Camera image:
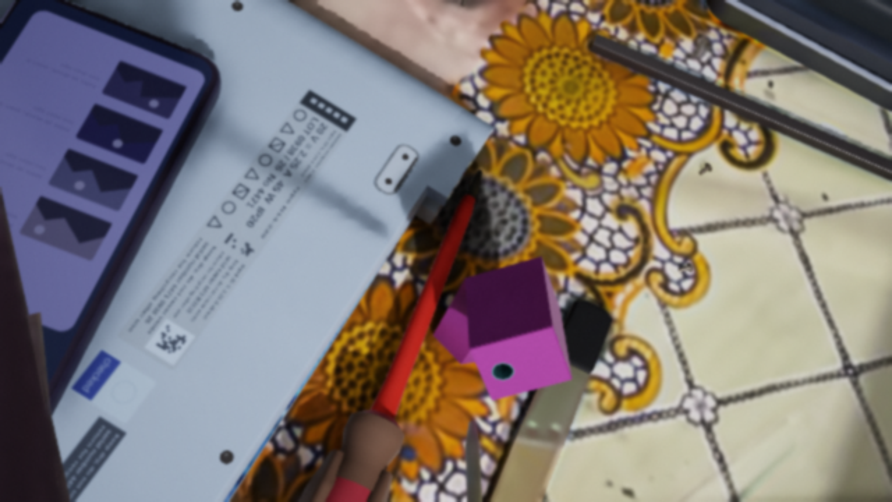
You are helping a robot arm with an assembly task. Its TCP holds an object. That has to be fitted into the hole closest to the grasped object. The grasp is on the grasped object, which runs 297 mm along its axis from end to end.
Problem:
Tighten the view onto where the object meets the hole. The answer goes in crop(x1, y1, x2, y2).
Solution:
crop(350, 262, 590, 502)
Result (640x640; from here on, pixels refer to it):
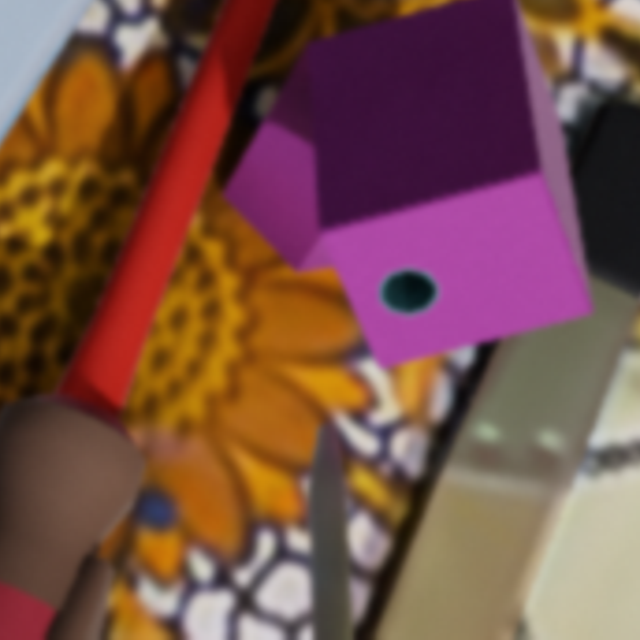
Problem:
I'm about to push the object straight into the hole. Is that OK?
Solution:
Not yet. Swing the object's back end 10.0 degrees further from the camera, pivoting on its leading end. Move the object 9.8 mm to the right. Then slide it straight in.
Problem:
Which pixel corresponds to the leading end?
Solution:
(326, 425)
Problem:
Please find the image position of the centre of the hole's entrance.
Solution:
(408, 291)
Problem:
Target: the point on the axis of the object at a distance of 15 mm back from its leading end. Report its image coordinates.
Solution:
(328, 512)
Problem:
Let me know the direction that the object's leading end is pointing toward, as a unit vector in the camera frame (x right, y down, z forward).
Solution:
[0.00, -0.42, 0.91]
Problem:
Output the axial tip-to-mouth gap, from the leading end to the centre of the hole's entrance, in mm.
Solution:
19.9 mm
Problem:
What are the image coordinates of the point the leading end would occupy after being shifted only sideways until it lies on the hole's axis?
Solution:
(420, 420)
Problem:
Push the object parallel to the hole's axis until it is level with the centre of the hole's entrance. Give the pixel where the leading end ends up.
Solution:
(319, 296)
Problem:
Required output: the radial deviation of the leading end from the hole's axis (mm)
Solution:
9.8 mm
